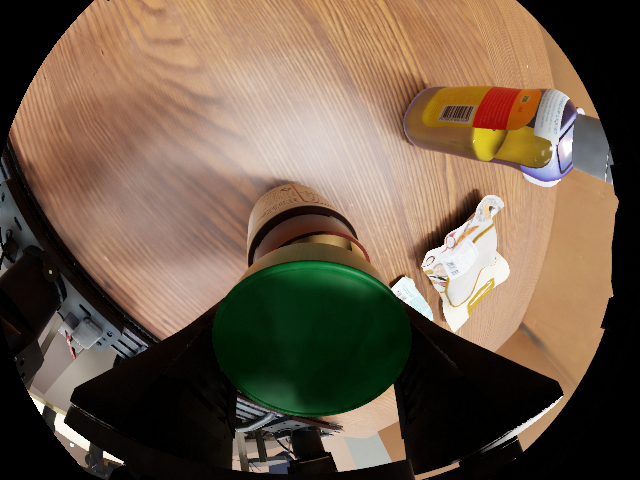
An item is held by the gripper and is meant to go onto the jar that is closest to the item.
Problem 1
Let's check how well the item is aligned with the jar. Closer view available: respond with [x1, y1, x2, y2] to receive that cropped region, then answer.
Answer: [110, 130, 430, 450]
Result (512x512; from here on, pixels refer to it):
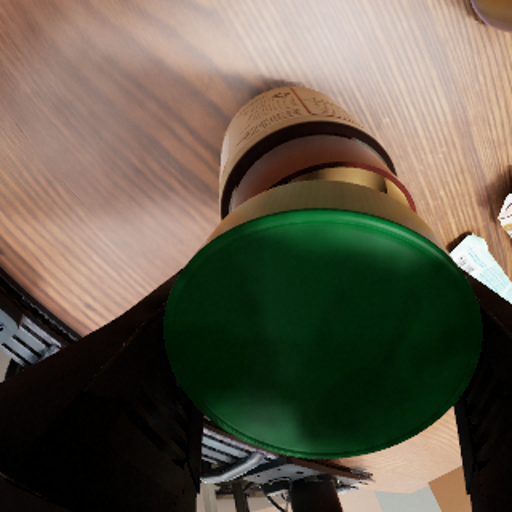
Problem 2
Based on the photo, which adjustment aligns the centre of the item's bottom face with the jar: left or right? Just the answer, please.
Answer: Right
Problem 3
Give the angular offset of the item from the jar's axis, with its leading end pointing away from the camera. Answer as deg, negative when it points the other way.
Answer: 20
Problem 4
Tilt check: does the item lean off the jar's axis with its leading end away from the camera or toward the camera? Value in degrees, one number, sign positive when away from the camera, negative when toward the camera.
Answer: 20
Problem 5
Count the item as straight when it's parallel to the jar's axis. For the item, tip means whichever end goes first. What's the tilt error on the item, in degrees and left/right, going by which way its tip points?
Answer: 9° right
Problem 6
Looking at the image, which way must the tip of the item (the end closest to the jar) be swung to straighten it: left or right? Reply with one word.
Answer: left
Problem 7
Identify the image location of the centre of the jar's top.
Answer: (331, 249)
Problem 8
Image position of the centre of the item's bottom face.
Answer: (323, 310)
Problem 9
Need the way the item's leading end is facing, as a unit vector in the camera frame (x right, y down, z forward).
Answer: [-0.02, -0.18, 0.98]
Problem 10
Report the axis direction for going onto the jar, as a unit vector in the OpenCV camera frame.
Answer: [-0.27, -0.44, 0.86]
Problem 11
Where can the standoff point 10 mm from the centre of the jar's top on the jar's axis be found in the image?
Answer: (340, 270)
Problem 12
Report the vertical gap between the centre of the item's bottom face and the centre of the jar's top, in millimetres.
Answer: 23.2 mm
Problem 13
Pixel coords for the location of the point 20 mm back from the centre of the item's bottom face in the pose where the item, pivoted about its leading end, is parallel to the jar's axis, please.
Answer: (346, 373)
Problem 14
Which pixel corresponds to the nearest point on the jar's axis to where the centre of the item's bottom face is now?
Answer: (354, 303)
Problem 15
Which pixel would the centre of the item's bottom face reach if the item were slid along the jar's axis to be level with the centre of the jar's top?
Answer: (304, 255)
